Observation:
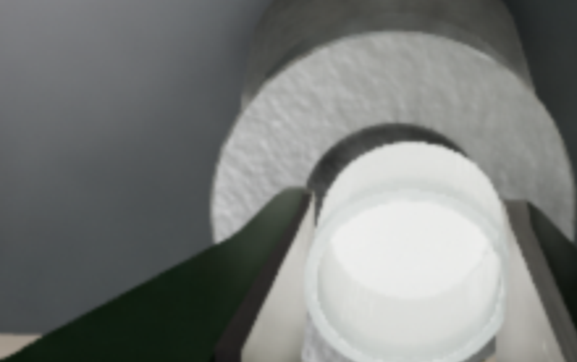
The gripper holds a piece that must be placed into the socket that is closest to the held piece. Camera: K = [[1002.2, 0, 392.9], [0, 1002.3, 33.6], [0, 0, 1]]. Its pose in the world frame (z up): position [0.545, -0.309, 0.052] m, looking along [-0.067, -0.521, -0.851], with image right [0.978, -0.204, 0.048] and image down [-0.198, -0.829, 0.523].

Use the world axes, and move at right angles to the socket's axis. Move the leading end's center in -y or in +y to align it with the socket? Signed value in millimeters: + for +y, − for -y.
1.0

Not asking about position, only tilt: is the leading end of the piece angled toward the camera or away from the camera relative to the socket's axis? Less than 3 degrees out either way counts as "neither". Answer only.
toward

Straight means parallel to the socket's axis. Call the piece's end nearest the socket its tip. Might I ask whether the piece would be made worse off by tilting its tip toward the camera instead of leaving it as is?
Yes

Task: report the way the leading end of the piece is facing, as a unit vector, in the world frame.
[0.02, -0.28, -0.96]

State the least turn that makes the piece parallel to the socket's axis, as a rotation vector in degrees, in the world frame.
[-8, 4, -1]

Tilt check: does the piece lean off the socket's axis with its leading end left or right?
right

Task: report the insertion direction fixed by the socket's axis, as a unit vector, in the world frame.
[-0.05, -0.41, -0.91]
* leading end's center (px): (411, 222)
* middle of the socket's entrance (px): (393, 213)
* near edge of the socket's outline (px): (388, 121)
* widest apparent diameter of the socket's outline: 188 px
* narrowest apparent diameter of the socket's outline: 176 px
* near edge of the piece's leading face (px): (406, 136)
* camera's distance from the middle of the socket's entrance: 18.0 cm
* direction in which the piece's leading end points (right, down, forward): [0.03, -0.27, 0.96]
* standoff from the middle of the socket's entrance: 3.5 mm
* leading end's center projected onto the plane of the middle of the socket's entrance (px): (410, 215)
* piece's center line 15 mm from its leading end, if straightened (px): (413, 251)
